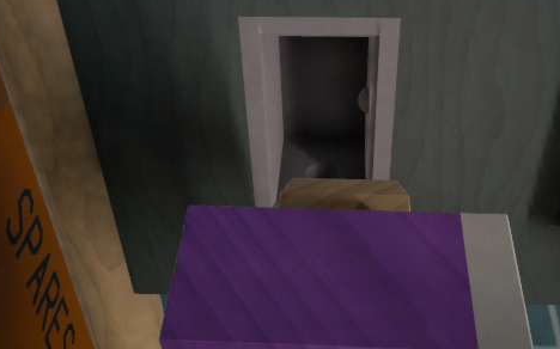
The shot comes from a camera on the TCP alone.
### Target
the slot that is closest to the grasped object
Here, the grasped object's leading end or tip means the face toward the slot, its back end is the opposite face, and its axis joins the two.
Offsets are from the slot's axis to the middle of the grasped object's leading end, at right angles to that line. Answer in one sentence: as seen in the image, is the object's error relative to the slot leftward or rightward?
Its error is rightward.

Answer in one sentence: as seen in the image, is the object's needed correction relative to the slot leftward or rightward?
Its needed correction is leftward.

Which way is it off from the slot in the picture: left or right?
Right

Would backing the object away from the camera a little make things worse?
Yes

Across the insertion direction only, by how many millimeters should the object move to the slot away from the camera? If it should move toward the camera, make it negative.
-2.4 mm

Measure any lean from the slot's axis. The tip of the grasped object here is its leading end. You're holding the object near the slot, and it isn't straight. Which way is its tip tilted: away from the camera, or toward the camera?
toward

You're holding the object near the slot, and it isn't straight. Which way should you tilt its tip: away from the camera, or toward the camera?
away

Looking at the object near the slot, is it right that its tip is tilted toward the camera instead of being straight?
Yes
